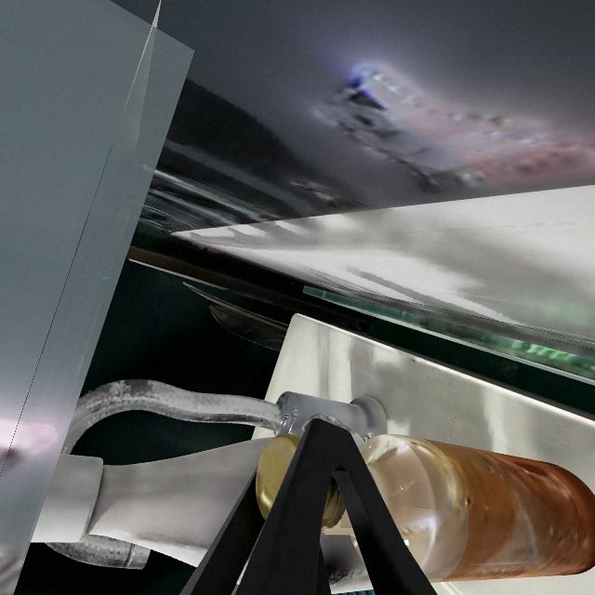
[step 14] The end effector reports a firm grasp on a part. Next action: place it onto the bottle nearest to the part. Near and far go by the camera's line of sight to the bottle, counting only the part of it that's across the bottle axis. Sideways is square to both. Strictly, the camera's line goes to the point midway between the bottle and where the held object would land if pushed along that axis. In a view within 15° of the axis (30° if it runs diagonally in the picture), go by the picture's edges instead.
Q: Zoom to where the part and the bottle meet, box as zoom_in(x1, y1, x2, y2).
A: zoom_in(260, 425, 430, 595)
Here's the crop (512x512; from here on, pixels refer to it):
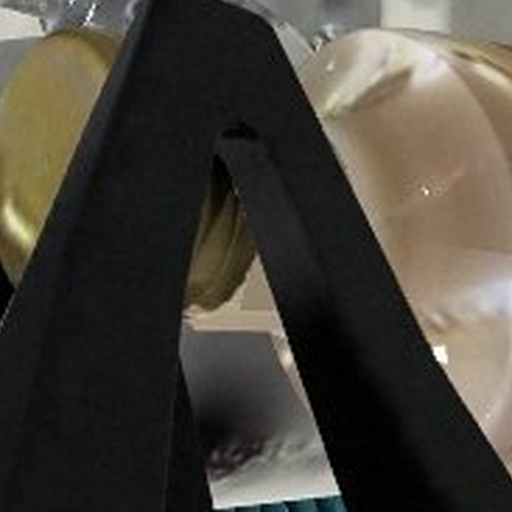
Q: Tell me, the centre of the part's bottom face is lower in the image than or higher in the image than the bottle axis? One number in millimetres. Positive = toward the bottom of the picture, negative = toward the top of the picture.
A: -4.1
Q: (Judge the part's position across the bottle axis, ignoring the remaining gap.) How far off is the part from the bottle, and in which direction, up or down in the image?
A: 4.1 mm up
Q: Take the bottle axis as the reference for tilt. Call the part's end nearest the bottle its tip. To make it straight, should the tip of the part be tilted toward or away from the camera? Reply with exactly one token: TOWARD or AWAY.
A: TOWARD
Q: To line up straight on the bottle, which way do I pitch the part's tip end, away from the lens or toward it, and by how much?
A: Toward the lens, 4°
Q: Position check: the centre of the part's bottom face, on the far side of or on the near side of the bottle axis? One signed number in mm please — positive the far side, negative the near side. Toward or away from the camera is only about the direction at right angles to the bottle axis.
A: -5.0
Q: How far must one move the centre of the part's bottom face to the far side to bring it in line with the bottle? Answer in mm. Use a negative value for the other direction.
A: 5.0
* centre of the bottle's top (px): (200, 218)
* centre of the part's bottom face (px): (186, 174)
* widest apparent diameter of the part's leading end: 275 px
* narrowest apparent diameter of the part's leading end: 157 px
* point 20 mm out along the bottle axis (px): (40, 208)
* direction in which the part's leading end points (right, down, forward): [0.81, 0.31, 0.50]
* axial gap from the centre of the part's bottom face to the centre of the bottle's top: 5.5 mm
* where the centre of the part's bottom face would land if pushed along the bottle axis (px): (228, 177)
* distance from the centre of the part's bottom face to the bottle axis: 6.5 mm
